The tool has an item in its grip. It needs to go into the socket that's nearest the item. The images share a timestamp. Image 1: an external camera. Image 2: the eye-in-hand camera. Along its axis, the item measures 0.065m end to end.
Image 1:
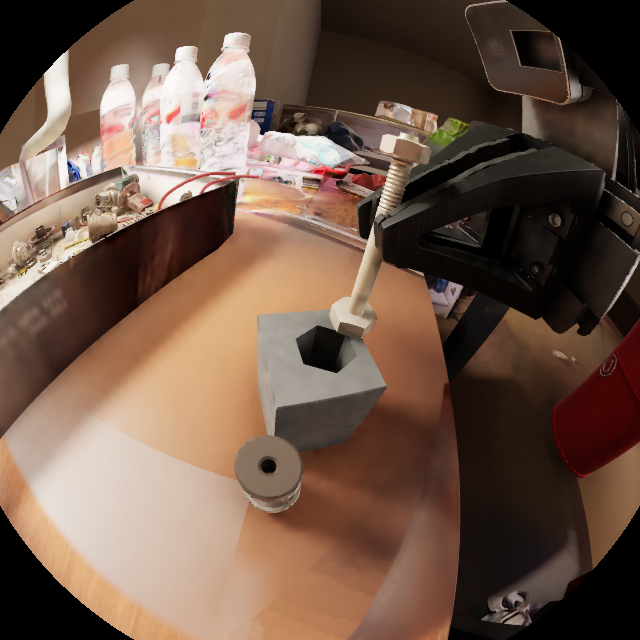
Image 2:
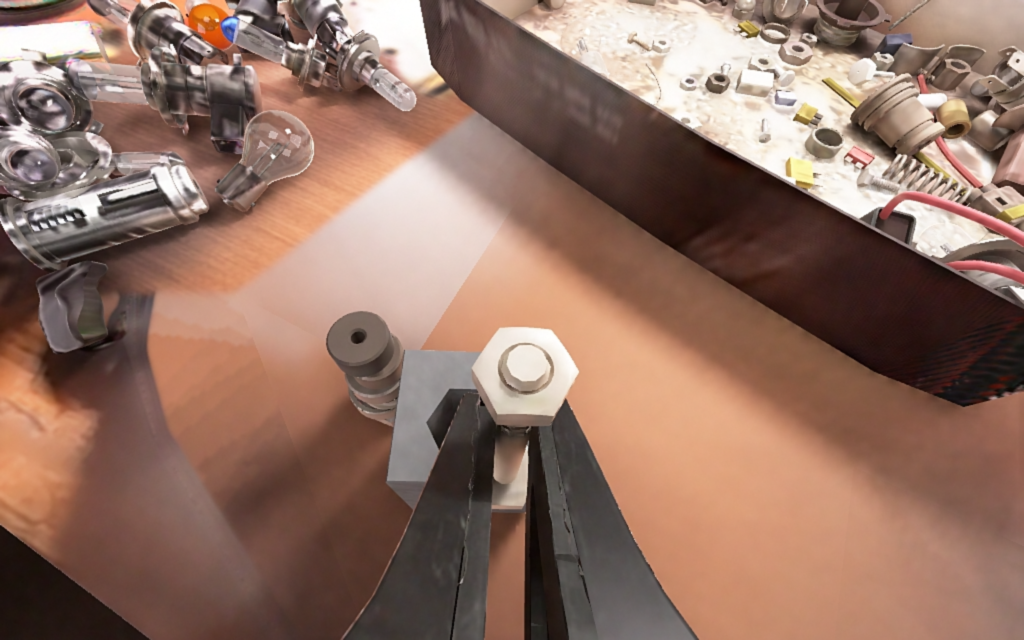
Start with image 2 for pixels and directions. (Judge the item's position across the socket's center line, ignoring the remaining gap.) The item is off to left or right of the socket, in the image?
Right
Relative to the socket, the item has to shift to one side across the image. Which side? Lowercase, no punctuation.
left
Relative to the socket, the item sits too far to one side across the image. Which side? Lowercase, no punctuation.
right
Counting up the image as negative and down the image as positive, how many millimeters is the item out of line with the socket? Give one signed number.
+13 mm
